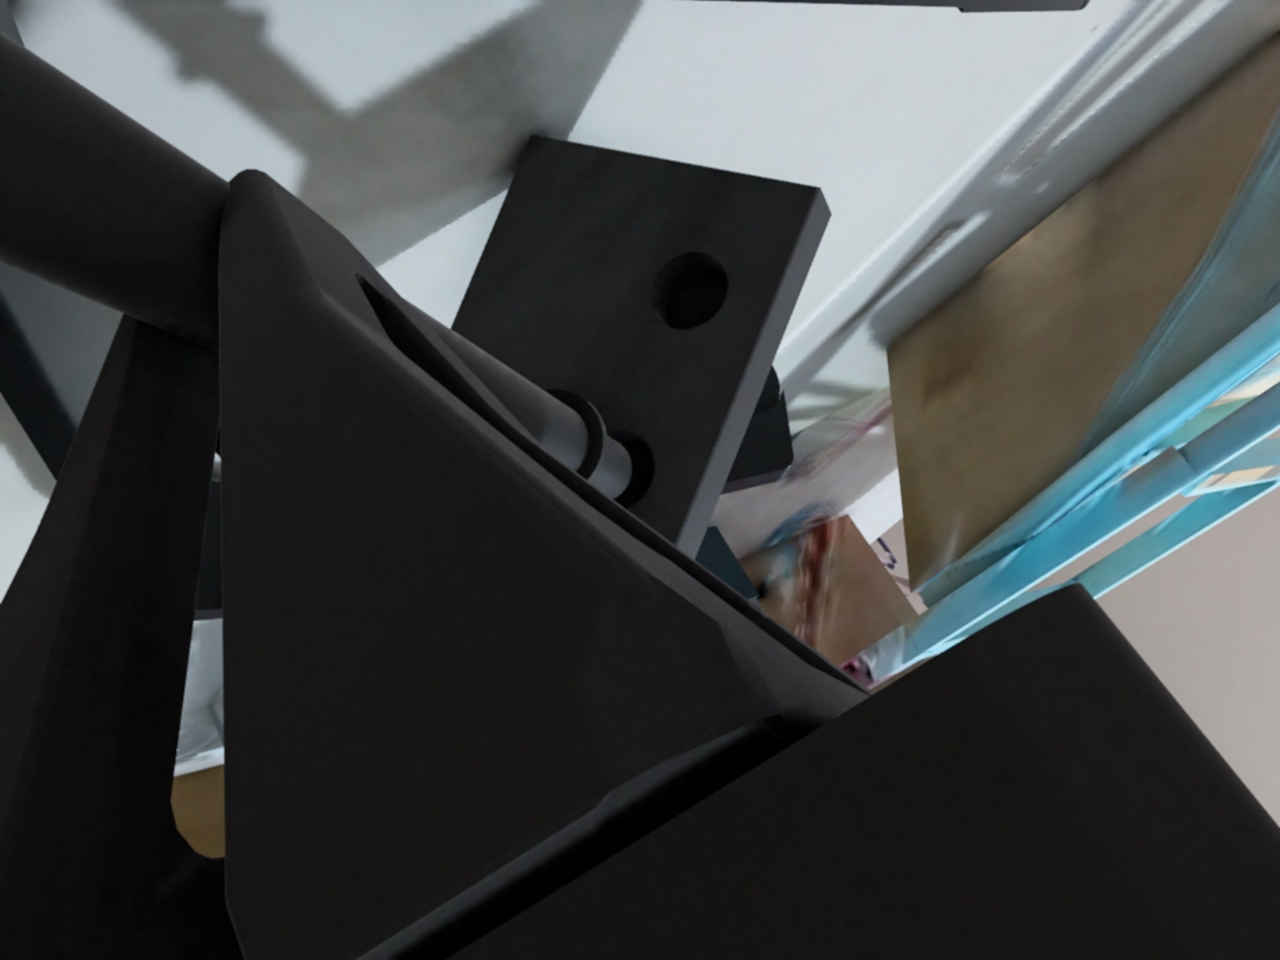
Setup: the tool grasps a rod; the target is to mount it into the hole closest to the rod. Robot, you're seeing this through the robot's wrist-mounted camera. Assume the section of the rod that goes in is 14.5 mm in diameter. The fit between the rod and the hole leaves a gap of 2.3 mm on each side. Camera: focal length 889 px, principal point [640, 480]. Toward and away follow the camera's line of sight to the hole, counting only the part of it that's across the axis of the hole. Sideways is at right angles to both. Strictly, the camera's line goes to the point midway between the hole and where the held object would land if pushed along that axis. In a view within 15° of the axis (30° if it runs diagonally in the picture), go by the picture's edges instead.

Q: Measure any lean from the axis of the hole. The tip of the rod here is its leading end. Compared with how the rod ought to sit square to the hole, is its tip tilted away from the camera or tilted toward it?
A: Away from the camera
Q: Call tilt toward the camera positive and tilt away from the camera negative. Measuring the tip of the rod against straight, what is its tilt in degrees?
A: -6.9°
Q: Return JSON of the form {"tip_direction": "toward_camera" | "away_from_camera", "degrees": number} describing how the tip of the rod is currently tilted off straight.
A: {"tip_direction": "away_from_camera", "degrees": 6.9}
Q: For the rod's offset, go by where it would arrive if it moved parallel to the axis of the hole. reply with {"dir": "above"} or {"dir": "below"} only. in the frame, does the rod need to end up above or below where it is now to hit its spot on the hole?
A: {"dir": "above"}
